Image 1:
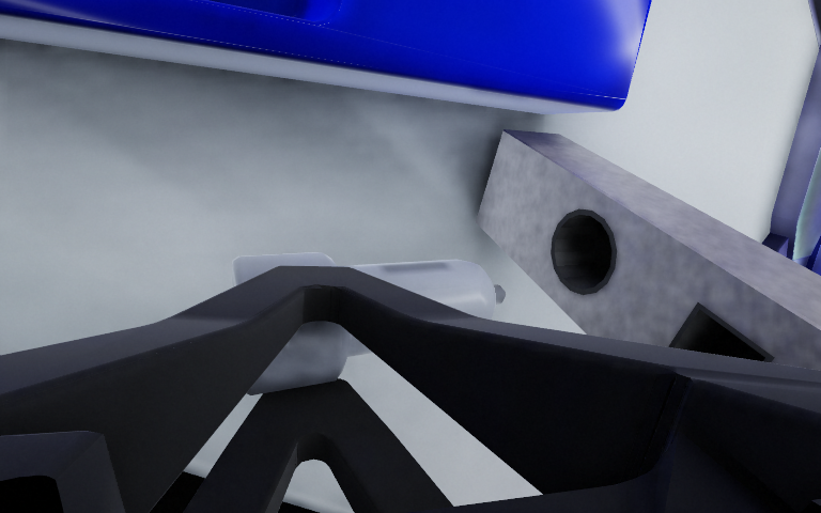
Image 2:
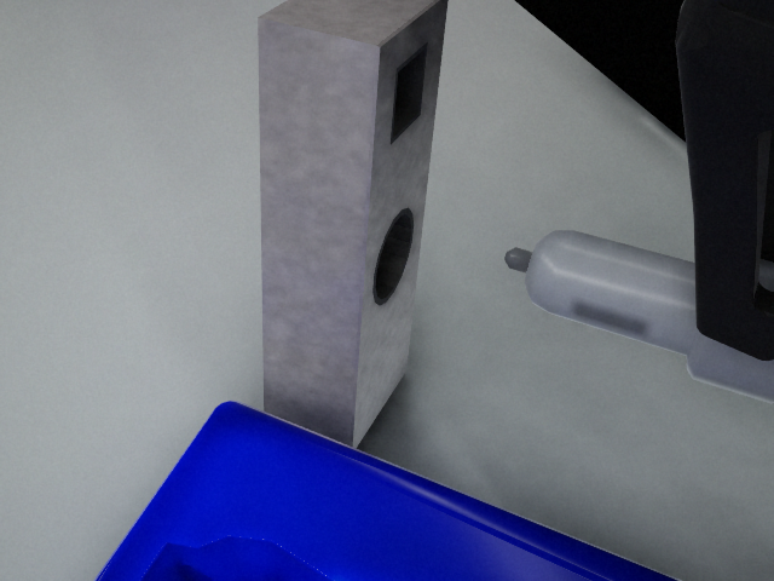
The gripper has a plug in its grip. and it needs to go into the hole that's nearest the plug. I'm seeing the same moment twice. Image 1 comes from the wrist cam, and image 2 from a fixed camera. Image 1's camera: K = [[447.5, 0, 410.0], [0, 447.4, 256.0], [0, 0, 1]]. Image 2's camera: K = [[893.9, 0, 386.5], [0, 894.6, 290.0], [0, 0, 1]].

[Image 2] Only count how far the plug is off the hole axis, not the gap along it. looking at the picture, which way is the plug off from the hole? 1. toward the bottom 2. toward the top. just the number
2

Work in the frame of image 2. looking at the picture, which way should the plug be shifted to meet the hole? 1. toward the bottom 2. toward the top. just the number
1

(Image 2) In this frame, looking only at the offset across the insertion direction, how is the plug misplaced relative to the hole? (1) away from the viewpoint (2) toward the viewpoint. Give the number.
1

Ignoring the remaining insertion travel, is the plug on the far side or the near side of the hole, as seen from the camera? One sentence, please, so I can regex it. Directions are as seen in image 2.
It is on the far side.

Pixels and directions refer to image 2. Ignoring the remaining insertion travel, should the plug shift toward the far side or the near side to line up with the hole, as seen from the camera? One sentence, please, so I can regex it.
It should shift toward the near side.
